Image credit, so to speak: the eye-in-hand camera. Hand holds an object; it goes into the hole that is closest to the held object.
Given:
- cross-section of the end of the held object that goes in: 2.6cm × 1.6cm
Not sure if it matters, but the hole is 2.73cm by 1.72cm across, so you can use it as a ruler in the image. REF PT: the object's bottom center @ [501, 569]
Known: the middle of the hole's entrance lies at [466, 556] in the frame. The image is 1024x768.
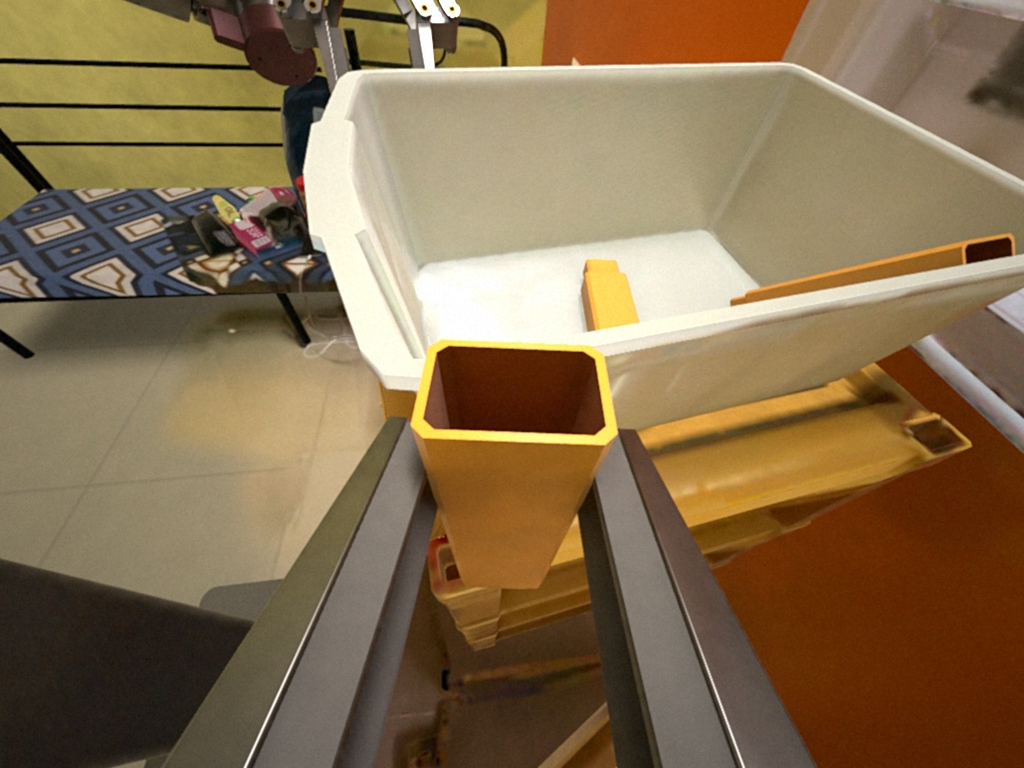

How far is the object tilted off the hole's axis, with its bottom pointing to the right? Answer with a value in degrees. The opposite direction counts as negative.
1
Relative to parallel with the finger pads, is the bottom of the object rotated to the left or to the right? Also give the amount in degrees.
0°
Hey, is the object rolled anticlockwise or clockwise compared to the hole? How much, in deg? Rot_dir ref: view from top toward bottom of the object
Clockwise, 16°
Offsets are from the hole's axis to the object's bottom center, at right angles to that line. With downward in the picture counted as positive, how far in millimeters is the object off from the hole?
+6 mm
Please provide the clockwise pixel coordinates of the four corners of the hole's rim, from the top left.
[435, 545], [489, 532], [497, 568], [440, 583]
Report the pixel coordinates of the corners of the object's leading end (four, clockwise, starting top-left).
[475, 550], [529, 552], [529, 589], [472, 587]
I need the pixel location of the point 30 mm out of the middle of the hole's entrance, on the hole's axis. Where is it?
[462, 538]
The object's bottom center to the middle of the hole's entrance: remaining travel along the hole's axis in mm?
Can't tell exactly when looking along the axis: probably 0 to 14 mm. A side view would help.
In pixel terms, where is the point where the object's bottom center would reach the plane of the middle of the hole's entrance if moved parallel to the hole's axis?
[501, 570]
